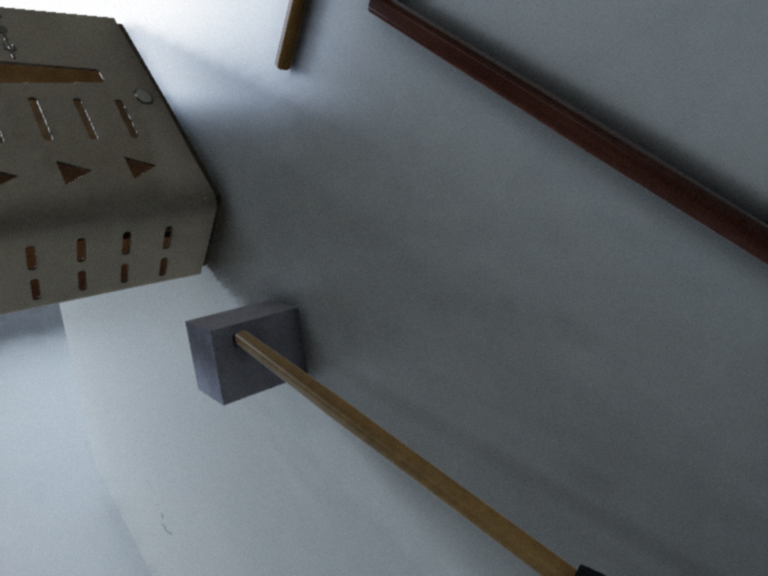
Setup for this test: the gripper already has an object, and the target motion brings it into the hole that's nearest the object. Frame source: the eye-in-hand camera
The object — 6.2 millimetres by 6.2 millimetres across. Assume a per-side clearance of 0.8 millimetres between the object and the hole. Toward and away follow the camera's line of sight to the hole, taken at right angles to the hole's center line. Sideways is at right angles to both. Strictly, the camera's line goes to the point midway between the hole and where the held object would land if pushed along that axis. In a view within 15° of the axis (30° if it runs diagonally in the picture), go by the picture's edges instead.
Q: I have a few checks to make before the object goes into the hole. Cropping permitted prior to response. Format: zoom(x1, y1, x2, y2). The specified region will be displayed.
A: zoom(190, 280, 290, 380)
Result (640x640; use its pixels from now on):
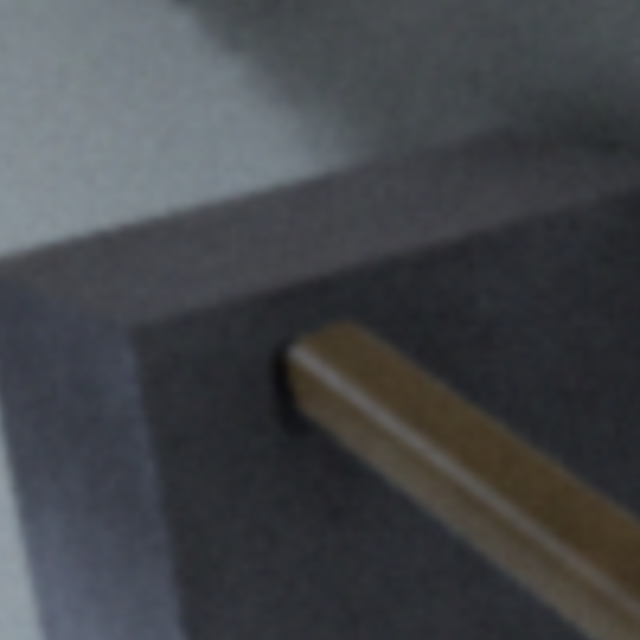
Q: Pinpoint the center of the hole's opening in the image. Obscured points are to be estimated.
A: [322, 381]
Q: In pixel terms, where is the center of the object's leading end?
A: [327, 366]
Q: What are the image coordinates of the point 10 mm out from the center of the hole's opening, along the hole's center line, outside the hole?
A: [379, 403]
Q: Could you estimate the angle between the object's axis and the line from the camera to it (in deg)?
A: 25
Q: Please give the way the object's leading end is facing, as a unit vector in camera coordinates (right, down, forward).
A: [-0.56, -0.18, 0.81]
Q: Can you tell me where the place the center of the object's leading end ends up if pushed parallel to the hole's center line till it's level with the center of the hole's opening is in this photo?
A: [258, 339]
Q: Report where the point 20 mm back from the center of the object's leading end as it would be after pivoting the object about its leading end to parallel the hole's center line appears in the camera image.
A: [451, 412]
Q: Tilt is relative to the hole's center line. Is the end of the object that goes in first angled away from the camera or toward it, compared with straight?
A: away
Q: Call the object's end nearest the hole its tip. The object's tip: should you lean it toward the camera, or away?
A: toward
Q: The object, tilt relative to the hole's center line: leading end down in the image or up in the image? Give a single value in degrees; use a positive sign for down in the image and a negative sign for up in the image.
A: -7
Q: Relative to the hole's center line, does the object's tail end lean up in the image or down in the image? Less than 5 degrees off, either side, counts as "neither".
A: Down
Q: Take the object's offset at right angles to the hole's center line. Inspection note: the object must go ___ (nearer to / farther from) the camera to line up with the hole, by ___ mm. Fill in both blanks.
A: Farther from, 6.3 mm
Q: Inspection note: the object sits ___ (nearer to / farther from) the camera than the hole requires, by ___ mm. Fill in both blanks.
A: Nearer to, 6.3 mm
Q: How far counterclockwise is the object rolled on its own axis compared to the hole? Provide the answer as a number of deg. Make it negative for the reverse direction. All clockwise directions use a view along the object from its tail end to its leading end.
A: 8
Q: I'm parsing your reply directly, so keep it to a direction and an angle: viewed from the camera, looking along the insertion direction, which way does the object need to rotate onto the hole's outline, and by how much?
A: clockwise 8°
